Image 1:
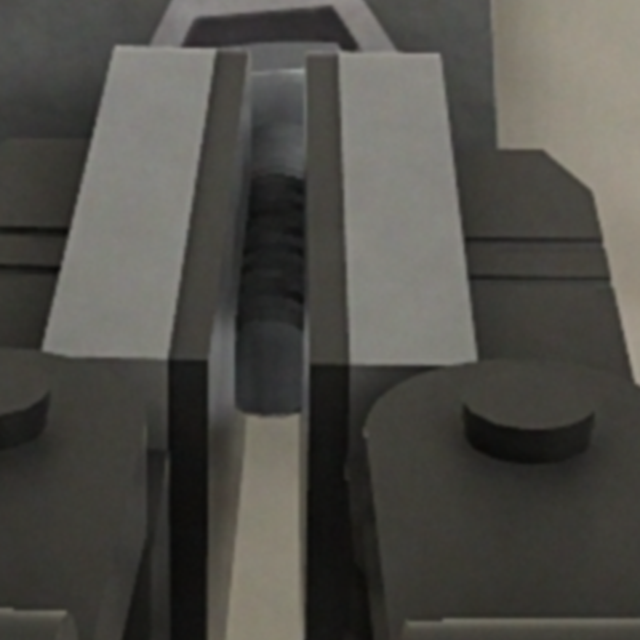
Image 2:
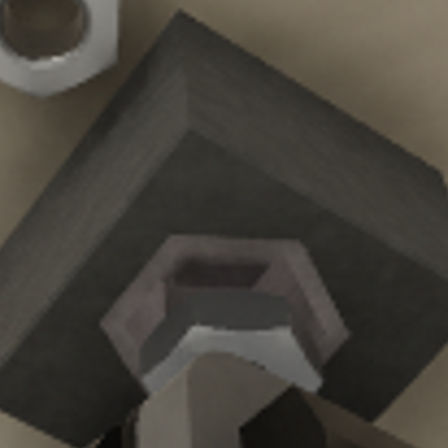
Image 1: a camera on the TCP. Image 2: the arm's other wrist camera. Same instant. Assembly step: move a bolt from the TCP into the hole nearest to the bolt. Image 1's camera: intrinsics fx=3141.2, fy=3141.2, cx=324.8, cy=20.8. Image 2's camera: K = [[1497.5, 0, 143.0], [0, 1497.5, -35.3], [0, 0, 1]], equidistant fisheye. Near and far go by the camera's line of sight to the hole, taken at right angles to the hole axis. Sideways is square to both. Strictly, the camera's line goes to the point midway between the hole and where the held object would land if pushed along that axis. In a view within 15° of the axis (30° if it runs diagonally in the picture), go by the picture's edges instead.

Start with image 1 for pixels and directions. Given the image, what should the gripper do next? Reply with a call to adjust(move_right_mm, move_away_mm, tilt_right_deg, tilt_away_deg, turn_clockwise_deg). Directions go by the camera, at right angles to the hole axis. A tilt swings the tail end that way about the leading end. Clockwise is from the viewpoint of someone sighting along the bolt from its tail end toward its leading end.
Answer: adjust(-0.2, -0.1, 11, -3, 0)
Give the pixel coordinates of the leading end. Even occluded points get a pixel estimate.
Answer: [280, 140]
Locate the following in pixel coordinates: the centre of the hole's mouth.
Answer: [270, 128]
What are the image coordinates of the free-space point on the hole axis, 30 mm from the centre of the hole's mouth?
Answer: [355, 314]
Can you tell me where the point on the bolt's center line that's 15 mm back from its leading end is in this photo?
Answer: [275, 260]
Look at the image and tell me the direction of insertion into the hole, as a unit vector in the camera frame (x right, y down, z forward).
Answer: [-0.15, -0.25, 0.96]
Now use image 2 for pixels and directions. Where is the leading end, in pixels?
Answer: [230, 344]
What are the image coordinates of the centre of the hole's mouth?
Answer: [225, 329]
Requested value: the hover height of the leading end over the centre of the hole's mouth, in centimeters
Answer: 0.2 cm
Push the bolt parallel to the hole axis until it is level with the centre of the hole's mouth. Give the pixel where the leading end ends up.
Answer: [228, 327]
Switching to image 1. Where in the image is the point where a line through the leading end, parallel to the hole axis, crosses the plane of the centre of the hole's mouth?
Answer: [275, 128]
